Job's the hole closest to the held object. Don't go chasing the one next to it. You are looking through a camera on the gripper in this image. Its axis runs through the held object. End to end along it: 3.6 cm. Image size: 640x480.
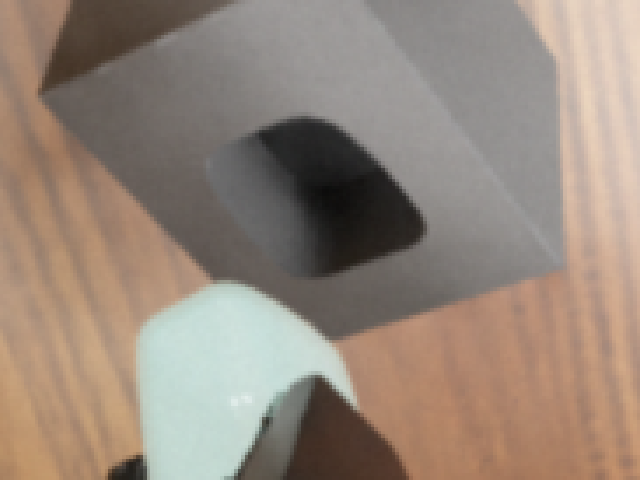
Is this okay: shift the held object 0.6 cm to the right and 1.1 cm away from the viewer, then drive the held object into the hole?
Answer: No. That move goes the wrong way. Tilt the held object's back end 16° to the left, pivoting on its leading end. Shift the held object 0.6 cm to the right and 1.1 cm toward the viewer. Then push it straight in.
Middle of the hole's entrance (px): (311, 200)
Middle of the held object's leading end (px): (233, 331)
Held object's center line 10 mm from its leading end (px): (246, 407)
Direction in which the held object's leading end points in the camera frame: [-0.12, -0.71, 0.69]
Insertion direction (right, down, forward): [0.16, -0.67, 0.72]
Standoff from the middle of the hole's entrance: 1.2 cm
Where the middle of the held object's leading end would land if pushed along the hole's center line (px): (247, 252)
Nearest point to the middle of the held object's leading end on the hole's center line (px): (300, 280)
